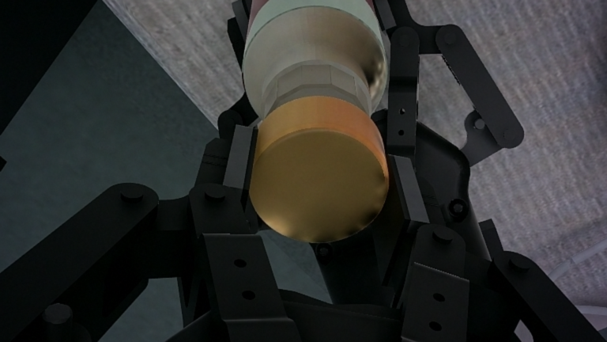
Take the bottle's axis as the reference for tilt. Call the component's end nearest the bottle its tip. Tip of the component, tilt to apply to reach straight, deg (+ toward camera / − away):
3°
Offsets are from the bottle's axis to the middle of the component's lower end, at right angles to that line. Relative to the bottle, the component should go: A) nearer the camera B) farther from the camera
A
